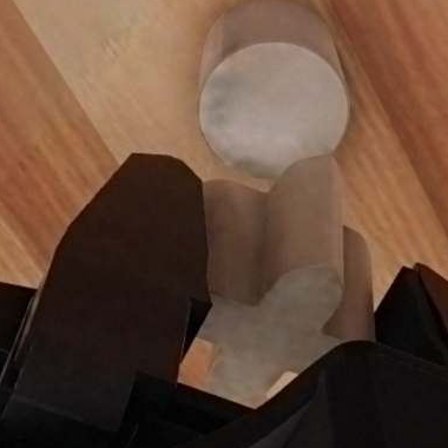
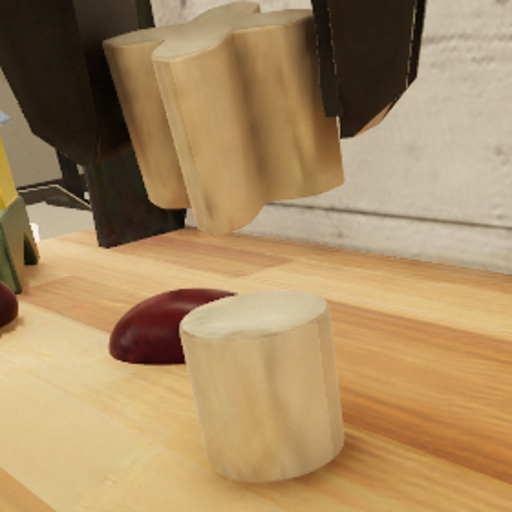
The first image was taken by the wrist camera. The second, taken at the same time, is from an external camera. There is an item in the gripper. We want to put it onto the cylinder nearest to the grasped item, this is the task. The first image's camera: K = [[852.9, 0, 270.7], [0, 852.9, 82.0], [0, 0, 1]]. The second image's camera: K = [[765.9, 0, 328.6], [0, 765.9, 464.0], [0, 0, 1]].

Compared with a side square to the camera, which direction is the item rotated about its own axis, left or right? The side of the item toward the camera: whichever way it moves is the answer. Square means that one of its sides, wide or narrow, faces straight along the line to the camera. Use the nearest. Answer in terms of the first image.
left
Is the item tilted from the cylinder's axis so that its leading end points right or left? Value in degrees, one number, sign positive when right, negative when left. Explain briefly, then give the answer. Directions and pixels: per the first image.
Leading end at (280, 223)
20 mm back along its center line: (273, 316)
If it were straight, that would be at (286, 296)
The difference has a component of 14.3 px left
At about 6.9 px/mm, that's 14.3 / 6.9 = 2.1 mm
Its tail end leans asin(2.1 / 20) = 6° that way, so its leading end points right
Answer: 6
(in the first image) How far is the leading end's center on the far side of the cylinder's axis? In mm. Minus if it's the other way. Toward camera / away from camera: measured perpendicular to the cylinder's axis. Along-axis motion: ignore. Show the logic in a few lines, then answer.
The first image: leading end at (280, 223), cylinder at (273, 113)
The second image: leading end at (245, 192), cylinder at (253, 311)
Let g be the gap along the axis, d the offset away from the first image's camera, and s the offset to the right in the first image
s ≈ -0.3 mm
In the first image it looks 18.4 mm out along the axis: 0.4 g + 0.92 d = 18.4
In the second image it looks 19.2 mm out along the axis: 0.96 g - 0.29 d + 0.06 s = 19.2
Solving: g = 23.0 mm, d = 10.0 mm
Answer: 10.0
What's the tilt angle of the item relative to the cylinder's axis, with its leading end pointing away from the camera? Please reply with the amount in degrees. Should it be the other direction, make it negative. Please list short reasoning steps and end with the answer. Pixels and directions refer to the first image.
Leading end at (280, 223)
20 mm back along its center line: (273, 316)
If it were straight, that would be at (286, 296)
The difference has a component of 20.8 px away from the camera
At about 5.75 px/mm, that's 20.8 / 5.75 = 3.6 mm
Its tail end leans asin(3.6 / 20) = 10° that way, so its leading end points toward the camera
Answer: -10
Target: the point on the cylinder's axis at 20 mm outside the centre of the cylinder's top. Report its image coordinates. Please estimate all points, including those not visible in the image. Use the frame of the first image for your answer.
(277, 161)
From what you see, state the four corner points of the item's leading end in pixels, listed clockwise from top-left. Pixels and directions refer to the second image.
(146, 201), (270, 153), (349, 183), (214, 240)
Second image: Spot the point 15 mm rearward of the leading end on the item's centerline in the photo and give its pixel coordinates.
(224, 96)
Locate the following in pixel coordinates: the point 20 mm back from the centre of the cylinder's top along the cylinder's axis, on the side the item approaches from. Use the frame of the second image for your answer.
(236, 203)
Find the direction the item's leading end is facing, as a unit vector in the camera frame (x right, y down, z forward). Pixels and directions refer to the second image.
[0.14, 0.75, 0.65]
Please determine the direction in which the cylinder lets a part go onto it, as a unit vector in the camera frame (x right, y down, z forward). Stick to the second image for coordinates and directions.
[0.11, 0.87, 0.48]
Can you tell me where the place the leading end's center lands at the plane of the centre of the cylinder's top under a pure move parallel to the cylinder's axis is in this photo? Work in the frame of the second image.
(266, 326)
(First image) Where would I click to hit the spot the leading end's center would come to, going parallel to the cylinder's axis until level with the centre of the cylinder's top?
(275, 160)
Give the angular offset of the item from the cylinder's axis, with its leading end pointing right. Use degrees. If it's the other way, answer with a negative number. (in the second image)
4
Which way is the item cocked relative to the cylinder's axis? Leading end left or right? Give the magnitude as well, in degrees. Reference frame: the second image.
right, 4°
